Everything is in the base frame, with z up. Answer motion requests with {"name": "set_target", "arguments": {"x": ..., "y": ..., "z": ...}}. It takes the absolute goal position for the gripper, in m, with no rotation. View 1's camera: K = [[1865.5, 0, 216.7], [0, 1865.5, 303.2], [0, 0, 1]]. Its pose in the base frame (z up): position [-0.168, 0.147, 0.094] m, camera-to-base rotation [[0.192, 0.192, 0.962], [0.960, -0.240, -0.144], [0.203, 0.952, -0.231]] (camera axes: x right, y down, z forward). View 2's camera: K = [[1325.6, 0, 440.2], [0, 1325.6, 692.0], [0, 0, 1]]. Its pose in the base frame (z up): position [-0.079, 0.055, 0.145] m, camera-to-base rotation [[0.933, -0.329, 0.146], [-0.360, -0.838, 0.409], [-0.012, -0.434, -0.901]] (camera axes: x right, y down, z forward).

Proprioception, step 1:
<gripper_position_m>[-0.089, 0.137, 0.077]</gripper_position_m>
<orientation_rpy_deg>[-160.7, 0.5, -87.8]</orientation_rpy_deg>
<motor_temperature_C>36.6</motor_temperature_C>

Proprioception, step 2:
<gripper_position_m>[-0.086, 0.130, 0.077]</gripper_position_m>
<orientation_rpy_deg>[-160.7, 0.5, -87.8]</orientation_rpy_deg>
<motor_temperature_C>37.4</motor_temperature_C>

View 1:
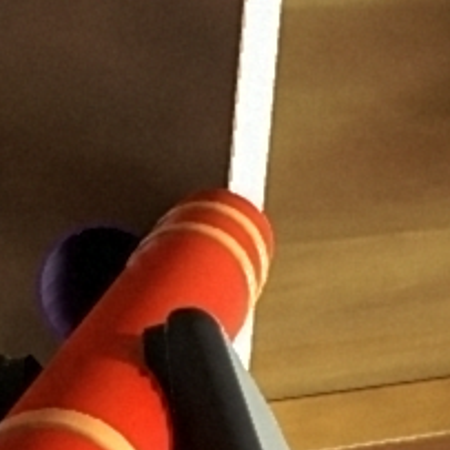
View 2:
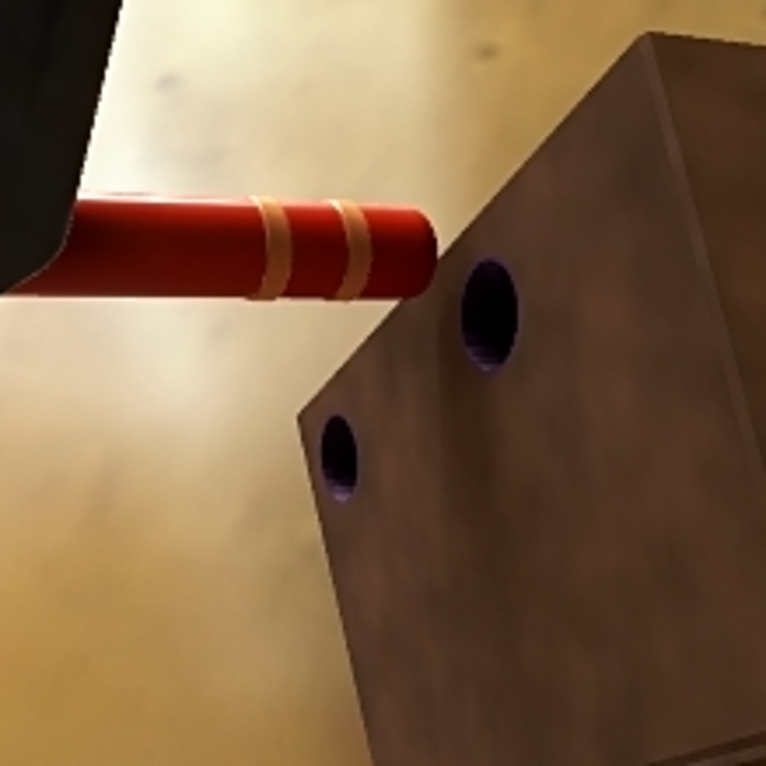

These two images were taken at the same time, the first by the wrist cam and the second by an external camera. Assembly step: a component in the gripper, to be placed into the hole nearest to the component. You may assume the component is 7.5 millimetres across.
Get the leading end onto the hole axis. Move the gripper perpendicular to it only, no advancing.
{"name": "set_target", "arguments": {"x": -0.085, "y": 0.121, "z": 0.078}}
